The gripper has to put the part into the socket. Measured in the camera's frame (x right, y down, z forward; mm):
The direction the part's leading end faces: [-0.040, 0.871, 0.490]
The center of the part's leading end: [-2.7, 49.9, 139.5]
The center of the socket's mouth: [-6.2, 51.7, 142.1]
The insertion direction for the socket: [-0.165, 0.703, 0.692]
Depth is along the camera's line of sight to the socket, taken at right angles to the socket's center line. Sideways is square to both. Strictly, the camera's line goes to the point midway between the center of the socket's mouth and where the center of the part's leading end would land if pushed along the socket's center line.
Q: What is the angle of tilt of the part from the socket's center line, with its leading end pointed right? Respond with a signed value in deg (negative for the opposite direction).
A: 11
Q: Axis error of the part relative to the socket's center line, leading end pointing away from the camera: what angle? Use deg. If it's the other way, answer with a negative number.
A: -13
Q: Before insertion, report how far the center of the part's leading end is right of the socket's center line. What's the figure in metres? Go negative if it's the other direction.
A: 0.0030
